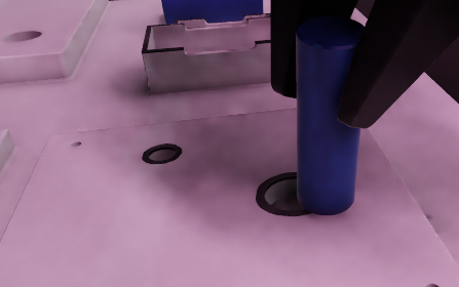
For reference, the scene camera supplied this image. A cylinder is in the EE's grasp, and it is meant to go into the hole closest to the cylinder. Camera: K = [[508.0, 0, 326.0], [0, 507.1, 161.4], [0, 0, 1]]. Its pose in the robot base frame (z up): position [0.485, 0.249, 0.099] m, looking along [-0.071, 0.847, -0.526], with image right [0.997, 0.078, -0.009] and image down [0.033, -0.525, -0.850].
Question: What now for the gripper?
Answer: Tilt the cylinder's top 8.1 deg away from the viewer, pivoting on its bottom. Move the cylinder 9.0 mm to the left and 4.6 mm away from the viewer. Then guide it straight in.

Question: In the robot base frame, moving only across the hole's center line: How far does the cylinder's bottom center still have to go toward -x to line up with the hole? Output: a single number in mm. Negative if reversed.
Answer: 9.5

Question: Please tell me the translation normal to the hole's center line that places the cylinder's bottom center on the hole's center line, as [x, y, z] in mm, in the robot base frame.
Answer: [-9.5, 3.4, 0.0]

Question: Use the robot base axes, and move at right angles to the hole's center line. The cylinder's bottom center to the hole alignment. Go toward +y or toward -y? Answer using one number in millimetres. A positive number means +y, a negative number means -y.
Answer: 3.4

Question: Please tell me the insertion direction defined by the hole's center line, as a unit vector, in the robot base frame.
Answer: [0.00, 0.00, -1.00]
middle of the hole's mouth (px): (294,192)
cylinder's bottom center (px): (325,196)
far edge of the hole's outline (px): (294,176)
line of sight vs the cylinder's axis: 46.4 deg
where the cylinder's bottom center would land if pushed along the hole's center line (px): (325,201)
